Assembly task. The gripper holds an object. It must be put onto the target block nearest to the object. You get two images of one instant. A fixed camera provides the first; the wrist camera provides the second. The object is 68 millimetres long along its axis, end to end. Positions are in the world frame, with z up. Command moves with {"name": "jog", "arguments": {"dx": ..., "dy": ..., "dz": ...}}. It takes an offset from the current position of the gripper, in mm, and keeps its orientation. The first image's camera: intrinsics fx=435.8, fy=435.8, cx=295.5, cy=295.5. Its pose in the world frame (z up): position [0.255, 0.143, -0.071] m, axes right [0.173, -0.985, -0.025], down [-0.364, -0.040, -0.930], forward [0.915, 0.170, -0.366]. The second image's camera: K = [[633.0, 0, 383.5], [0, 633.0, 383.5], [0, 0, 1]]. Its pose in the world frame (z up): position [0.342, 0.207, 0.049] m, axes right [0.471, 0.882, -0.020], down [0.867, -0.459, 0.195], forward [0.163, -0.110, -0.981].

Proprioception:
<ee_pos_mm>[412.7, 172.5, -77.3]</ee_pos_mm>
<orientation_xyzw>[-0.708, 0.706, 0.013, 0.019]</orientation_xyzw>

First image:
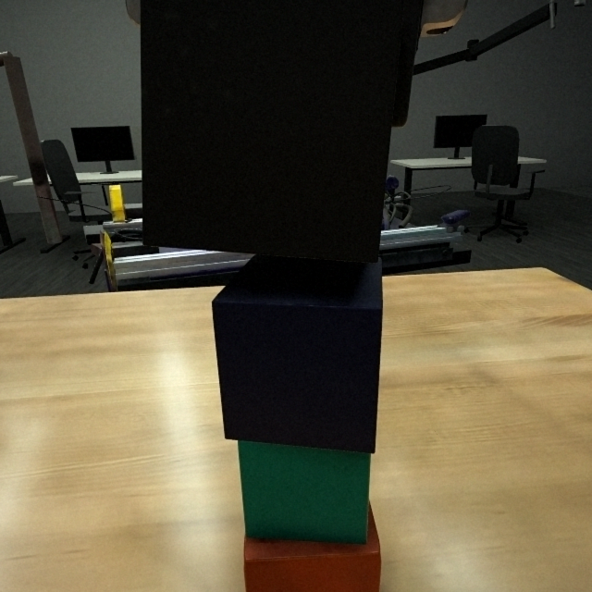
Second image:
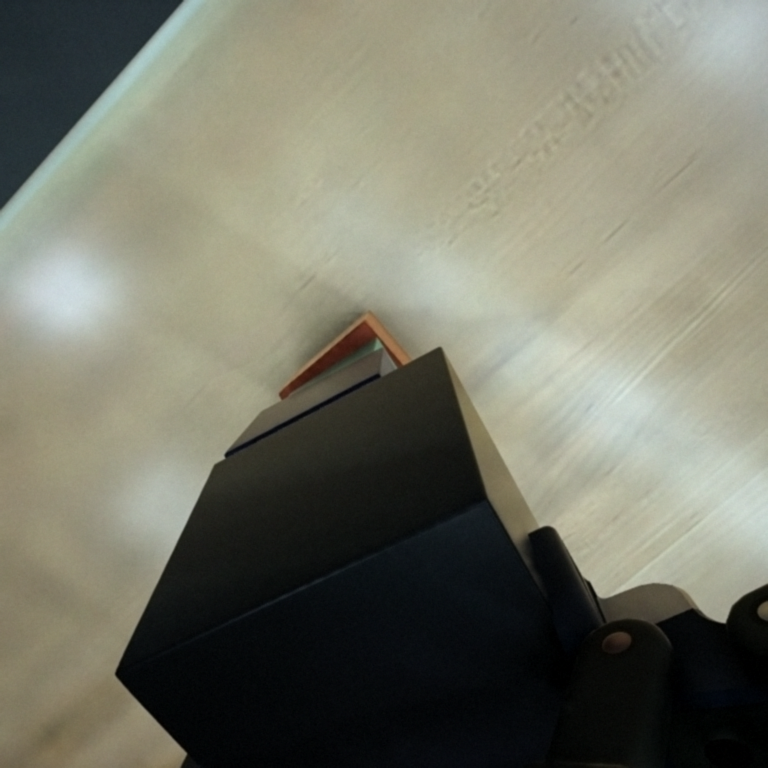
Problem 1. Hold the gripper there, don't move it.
{"name": "jog", "arguments": {"dx": 0.0, "dy": 0.0, "dz": 0.0}}

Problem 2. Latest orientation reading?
[-0.708, 0.706, 0.013, 0.019]
